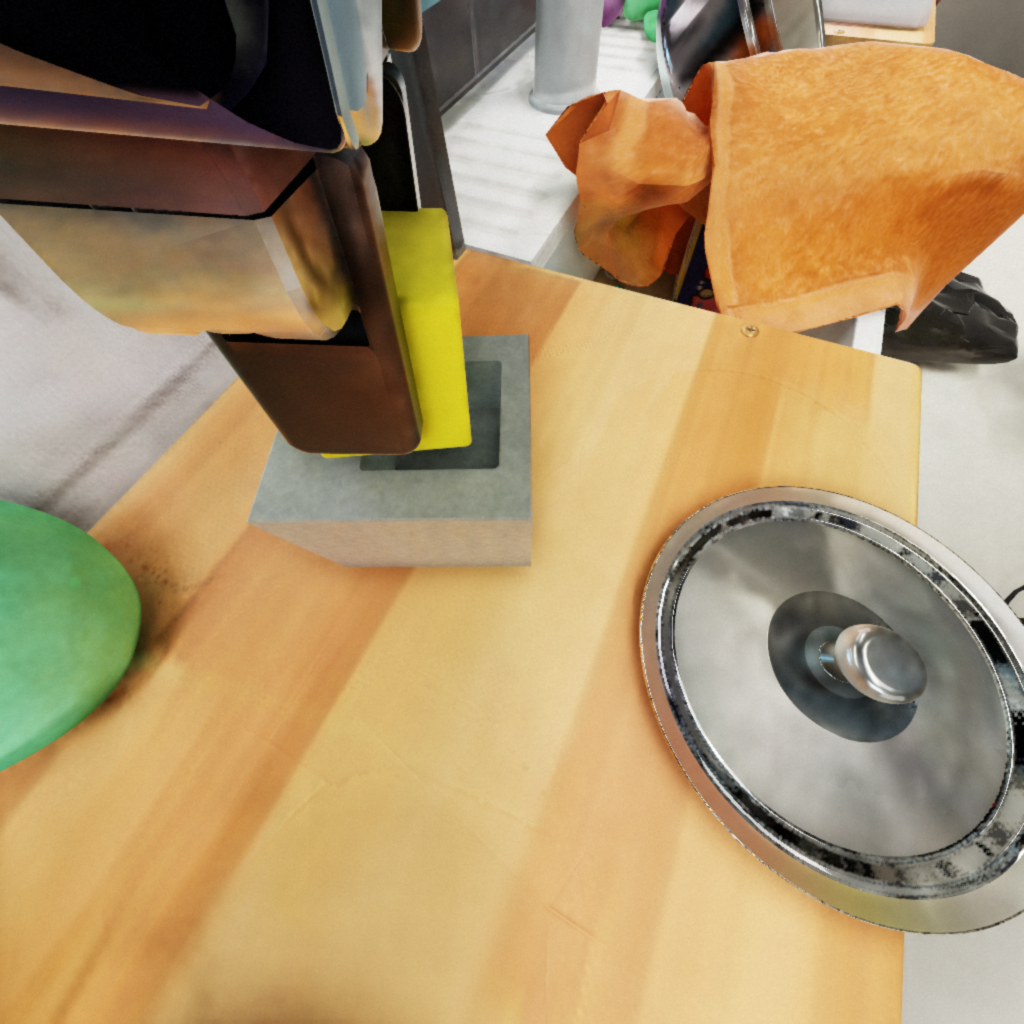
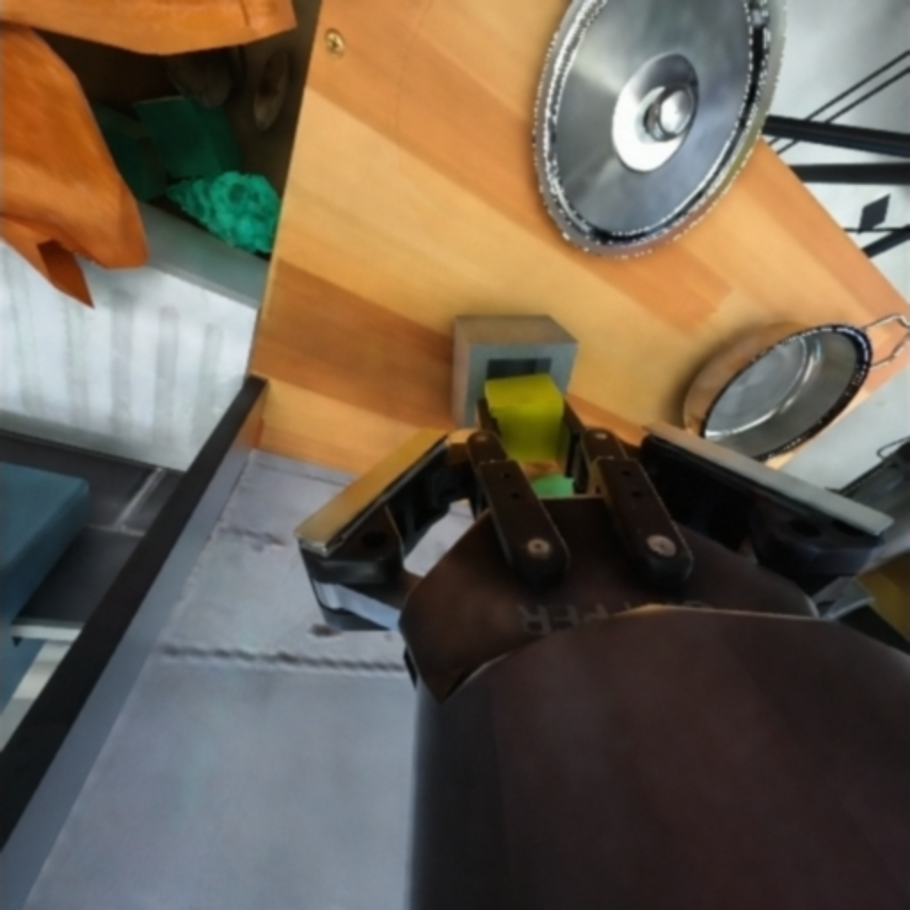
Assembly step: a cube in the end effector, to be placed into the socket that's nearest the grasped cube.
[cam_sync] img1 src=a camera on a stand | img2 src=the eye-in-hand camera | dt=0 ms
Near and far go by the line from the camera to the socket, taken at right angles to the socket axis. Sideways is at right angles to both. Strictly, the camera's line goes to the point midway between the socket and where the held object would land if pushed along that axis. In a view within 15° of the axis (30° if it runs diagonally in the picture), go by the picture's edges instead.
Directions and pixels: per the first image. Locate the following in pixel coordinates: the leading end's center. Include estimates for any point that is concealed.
[400, 403]
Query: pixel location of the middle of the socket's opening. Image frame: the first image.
[434, 411]
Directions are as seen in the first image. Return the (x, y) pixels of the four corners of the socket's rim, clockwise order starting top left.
[380, 364], [501, 360], [499, 468], [358, 470]
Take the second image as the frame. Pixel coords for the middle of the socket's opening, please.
[515, 388]
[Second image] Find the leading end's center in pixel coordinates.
[516, 404]
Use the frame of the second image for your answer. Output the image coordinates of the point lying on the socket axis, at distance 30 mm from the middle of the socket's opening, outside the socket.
[535, 422]
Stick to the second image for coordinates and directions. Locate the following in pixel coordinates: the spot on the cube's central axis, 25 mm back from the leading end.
[525, 429]
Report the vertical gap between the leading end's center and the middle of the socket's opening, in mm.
3.7 mm
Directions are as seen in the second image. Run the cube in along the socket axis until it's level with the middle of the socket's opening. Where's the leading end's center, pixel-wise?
[514, 400]
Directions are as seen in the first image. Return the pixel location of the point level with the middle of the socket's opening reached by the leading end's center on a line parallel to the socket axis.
[406, 414]
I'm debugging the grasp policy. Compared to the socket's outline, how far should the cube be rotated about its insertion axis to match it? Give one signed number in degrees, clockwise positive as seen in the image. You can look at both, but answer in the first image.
9°
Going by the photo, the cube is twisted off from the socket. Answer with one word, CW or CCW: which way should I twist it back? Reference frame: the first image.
CW
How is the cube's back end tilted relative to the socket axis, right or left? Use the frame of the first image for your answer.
right
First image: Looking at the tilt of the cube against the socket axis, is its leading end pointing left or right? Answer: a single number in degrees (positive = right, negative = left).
-8
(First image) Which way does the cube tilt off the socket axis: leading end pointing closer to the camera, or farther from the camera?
closer
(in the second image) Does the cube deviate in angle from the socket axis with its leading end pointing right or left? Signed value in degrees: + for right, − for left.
4
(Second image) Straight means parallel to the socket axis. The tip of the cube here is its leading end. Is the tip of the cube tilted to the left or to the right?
The tip is tilted to the right.
